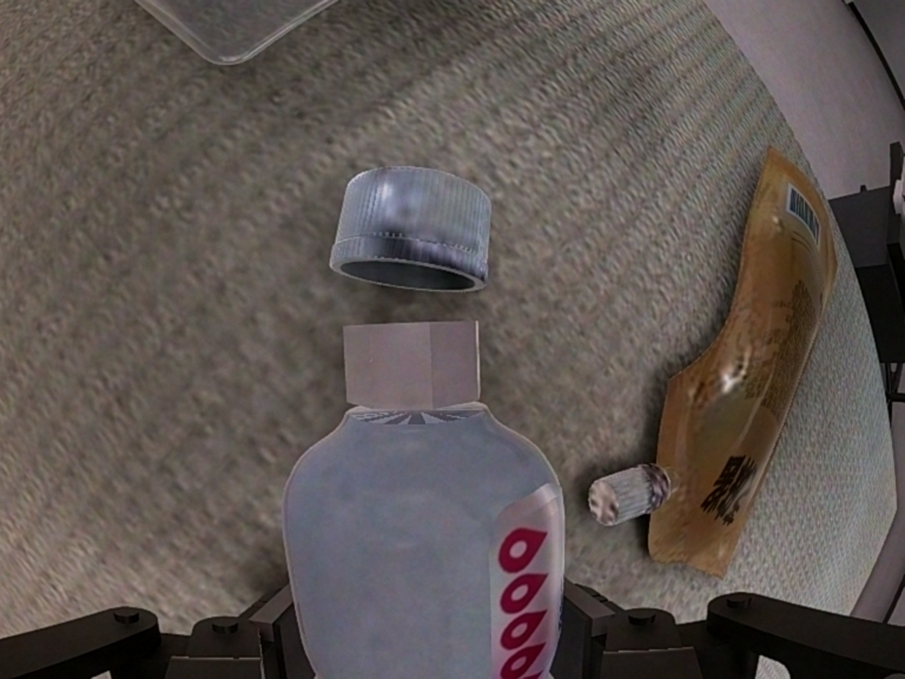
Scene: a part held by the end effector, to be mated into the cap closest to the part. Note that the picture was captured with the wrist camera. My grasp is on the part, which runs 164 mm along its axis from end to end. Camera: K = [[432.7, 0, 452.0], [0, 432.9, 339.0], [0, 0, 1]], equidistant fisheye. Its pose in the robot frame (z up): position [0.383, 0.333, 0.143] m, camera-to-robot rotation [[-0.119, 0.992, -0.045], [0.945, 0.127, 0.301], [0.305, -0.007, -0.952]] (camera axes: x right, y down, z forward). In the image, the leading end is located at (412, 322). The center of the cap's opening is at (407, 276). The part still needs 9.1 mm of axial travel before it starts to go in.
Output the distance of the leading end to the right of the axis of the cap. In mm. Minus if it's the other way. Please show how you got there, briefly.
Leading end at (412, 322), cap at (407, 276)
Gap along the axis ≈ 9.1 mm
Pushed straight in, it lands at (419, 274)
Its miss has a component of 11.1 px to the right
Scale that way ≈ 5.27 px/mm
Offset = 11.1 / 5.27 = 2.1 mm
Answer: 2.1
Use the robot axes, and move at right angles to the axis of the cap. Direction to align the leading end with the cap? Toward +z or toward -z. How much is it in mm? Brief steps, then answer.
Move to the right ≈ -2.1 mm, along [0.00, 0.98, 0.20]
Move further from the camera ≈ 4.1 mm, along [-0.01, 0.20, -0.98]
z: -2.1 × 0.2 + 4.1 × -0.98 = -4.4 mm
Answer: 4.4 mm -z
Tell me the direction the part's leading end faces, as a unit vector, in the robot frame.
[-0.99, -0.16, 0.03]
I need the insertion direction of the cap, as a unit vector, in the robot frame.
[-1.00, 0.00, 0.01]
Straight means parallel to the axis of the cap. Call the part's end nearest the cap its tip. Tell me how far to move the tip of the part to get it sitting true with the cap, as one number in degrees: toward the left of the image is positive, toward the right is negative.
-9°
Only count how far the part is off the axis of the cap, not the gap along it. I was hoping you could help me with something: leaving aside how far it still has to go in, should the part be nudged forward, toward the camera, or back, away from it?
back
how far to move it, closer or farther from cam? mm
farther, 4.1 mm
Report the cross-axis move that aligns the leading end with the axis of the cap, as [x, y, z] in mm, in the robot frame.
[-0.1, -1.3, -4.5]
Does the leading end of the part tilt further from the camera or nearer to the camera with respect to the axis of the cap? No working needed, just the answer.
nearer
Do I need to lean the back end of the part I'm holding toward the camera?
Yes.
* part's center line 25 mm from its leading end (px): (417, 455)
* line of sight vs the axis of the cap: 81 degrees
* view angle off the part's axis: 90 degrees
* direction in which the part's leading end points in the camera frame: [-0.03, -1.00, -0.04]
